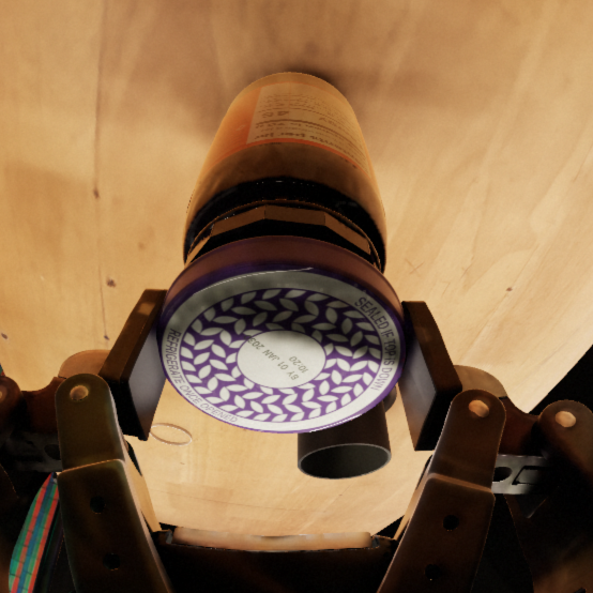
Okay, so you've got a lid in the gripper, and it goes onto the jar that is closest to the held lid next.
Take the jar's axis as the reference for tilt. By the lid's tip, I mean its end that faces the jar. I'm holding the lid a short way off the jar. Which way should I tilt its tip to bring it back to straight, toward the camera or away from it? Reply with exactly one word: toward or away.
toward
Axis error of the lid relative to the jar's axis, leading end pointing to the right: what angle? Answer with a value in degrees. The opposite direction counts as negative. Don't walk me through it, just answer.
-1
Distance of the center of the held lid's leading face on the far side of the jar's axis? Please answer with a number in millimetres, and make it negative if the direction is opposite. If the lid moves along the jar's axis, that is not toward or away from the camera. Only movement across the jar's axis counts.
0.8
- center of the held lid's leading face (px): (282, 339)
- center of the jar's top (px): (282, 303)
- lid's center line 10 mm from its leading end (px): (281, 365)
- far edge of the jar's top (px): (279, 363)
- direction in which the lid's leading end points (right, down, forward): [0.01, -0.43, 0.90]
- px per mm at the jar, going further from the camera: 2.4
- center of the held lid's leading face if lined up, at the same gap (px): (280, 337)
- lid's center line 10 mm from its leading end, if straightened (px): (280, 368)
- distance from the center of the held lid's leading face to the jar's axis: 1.0 mm
